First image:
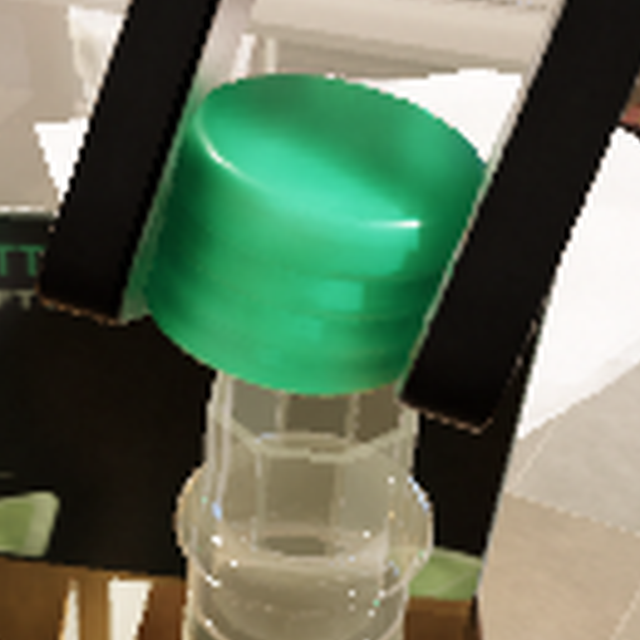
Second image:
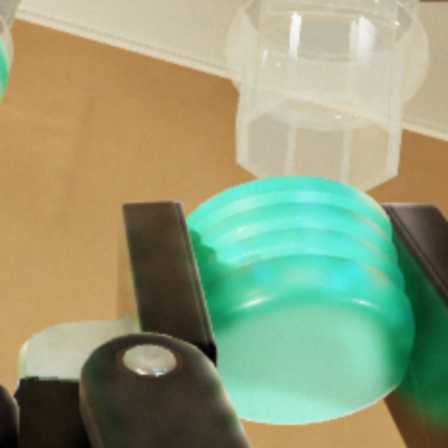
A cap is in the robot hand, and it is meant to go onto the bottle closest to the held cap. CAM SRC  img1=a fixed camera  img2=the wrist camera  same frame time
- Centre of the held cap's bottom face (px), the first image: (281, 310)
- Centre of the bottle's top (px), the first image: (314, 397)
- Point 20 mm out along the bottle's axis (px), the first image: (332, 212)
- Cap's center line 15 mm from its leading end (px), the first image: (332, 160)
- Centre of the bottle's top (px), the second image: (316, 147)
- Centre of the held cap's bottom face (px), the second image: (280, 245)
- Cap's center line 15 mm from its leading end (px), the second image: (298, 351)
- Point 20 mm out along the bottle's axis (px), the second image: (305, 281)
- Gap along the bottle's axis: 12 mm
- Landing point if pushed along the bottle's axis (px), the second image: (288, 166)
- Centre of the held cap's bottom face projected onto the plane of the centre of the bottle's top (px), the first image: (273, 418)

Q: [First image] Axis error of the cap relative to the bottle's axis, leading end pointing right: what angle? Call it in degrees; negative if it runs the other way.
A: -12

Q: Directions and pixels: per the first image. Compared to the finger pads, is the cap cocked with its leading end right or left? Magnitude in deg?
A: Left, 1°

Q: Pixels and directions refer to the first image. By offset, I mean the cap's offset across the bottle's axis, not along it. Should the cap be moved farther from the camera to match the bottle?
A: Yes

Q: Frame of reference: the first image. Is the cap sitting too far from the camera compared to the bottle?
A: No

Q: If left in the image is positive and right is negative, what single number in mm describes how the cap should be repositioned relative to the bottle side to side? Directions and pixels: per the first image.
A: -4 mm

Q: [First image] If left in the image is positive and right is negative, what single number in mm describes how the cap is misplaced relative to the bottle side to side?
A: +4 mm

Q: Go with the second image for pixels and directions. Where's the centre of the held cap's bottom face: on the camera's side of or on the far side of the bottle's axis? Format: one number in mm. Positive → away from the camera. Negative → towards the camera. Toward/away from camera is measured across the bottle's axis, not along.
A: 4

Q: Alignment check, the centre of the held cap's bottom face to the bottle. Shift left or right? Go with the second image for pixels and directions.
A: Right
